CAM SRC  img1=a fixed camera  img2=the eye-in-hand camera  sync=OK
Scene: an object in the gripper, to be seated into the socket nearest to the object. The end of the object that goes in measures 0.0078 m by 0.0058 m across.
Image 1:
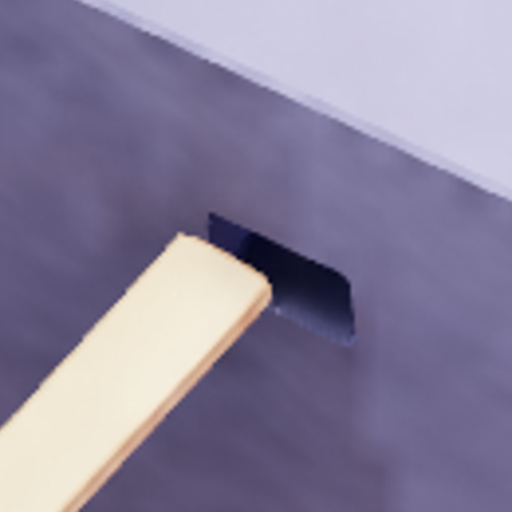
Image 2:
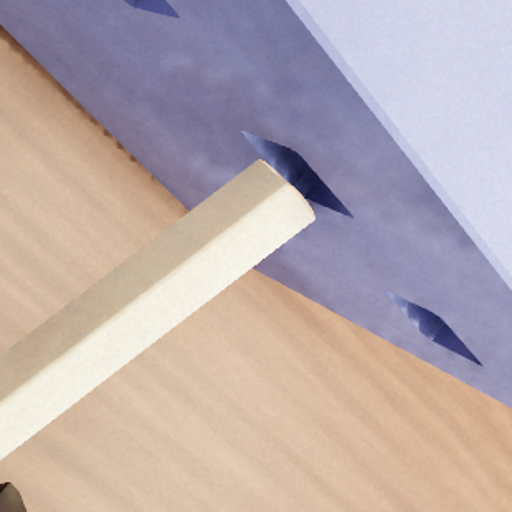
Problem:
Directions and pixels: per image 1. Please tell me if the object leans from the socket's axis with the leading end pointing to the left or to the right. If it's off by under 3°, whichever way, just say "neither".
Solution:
right
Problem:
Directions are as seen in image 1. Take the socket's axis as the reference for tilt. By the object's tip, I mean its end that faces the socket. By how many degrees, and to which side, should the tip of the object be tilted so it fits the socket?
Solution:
6° to the left
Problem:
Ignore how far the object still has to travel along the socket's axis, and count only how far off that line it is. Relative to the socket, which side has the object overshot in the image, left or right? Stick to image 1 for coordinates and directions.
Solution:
Left
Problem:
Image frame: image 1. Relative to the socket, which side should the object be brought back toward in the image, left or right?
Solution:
Right
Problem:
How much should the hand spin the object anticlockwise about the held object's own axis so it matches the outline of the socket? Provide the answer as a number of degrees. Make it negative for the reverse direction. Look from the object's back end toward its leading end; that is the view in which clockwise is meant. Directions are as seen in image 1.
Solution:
15
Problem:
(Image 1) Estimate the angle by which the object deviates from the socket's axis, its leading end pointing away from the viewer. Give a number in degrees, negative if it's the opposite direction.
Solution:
-11
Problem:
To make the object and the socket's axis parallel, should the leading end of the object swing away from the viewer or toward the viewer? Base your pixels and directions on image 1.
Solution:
away
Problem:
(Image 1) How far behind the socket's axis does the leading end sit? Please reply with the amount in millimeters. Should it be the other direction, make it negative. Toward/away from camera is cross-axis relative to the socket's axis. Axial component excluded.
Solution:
-2.6
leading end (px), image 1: x=233, y=260
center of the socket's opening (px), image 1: x=281, y=281
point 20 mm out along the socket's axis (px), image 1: x=139, y=483
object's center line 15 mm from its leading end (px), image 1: x=100, y=408
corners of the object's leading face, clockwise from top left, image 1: x=196, y=217, x=273, y=281, x=270, y=302, x=194, y=239
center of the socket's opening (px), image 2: x=296, y=174
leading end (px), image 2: x=293, y=183
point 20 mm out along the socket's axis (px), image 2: x=184, y=316
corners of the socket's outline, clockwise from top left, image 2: x=238, y=129, x=296, y=150, x=356, y=219, x=297, y=194
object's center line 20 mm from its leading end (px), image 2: x=145, y=301
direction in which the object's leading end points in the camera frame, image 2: [0.79, -0.62, 0.06]
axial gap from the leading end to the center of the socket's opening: 2.1 mm
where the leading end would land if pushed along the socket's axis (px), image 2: x=306, y=168
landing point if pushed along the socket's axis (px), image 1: x=248, y=239
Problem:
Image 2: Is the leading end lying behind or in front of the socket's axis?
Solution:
in front
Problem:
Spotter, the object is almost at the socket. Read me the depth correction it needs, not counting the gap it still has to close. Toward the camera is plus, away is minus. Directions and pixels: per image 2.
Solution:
-4.6 mm
